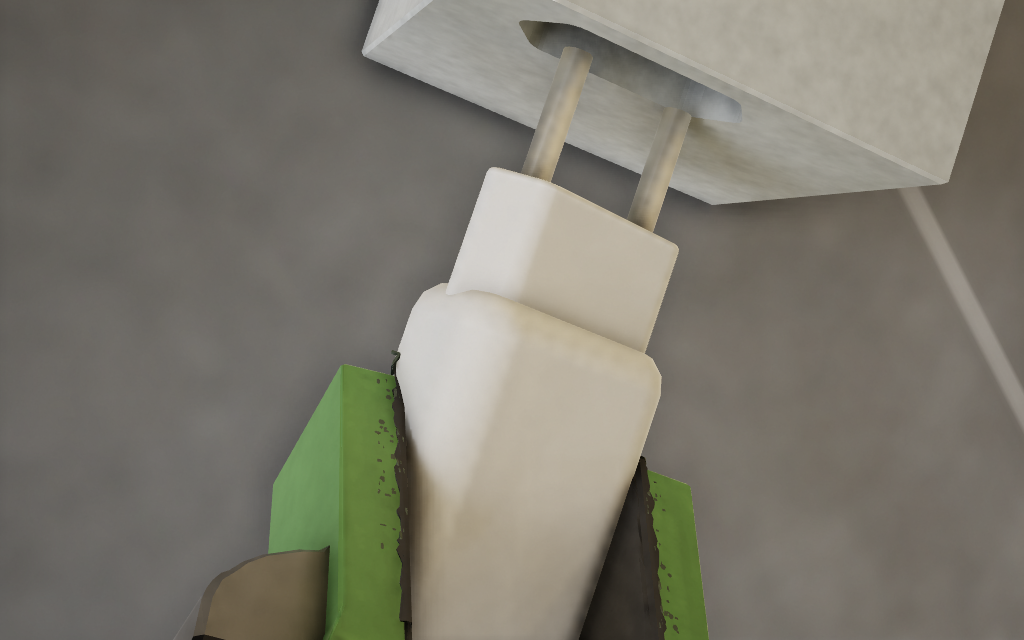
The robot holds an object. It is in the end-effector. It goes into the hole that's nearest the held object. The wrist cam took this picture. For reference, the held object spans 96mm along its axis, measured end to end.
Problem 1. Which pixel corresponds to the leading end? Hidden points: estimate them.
(629, 84)
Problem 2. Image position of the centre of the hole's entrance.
(634, 73)
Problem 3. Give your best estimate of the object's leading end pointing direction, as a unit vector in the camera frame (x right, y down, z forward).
[0.32, -0.94, 0.06]
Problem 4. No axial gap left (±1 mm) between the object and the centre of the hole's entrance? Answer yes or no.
yes
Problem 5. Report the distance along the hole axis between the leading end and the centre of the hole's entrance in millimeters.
0.4 mm
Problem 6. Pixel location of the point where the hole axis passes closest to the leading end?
(633, 76)
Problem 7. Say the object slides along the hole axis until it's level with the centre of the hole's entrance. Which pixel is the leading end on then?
(630, 81)
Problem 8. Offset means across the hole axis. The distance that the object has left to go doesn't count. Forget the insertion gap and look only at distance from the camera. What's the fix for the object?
Move it toward the camera.
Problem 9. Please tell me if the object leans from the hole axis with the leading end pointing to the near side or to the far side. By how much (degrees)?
0 deg
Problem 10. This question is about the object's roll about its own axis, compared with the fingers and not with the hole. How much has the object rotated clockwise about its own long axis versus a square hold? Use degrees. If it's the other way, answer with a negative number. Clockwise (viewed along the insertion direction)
15
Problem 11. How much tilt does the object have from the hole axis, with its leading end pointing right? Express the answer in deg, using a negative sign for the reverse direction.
0
